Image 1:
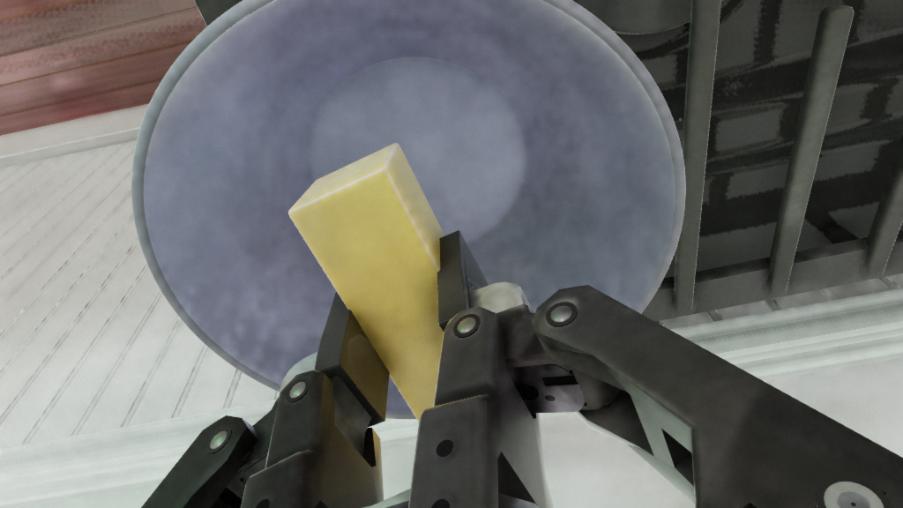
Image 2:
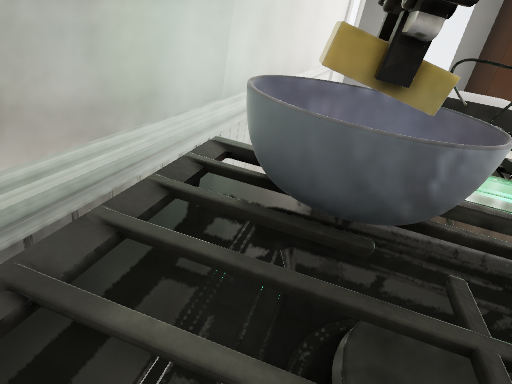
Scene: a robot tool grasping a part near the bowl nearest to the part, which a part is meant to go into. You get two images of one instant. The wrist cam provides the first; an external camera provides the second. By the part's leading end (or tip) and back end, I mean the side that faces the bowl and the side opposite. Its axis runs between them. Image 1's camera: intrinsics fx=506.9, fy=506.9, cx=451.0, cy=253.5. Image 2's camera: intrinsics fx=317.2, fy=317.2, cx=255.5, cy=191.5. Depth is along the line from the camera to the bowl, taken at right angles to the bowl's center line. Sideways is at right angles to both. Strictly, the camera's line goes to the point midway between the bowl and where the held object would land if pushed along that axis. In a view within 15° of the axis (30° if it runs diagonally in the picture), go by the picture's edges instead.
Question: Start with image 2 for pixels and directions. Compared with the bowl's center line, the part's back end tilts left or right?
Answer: right
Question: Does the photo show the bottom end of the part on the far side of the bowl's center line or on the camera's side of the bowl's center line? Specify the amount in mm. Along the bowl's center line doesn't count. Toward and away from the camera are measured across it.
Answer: 0 mm
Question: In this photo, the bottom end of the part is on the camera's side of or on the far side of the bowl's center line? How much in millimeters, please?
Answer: 0 mm
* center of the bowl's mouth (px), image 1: x=420, y=258
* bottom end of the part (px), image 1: x=420, y=279
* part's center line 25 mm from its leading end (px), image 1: x=414, y=322
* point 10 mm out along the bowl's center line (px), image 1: x=420, y=278
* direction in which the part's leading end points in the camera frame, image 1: [0.00, -0.41, 0.91]
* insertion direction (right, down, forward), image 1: [-0.06, -0.60, 0.79]
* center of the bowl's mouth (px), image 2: x=369, y=103
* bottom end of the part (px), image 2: x=373, y=87
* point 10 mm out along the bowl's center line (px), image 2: x=374, y=88
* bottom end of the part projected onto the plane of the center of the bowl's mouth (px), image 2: x=369, y=102
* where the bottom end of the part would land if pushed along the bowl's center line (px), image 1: x=419, y=259
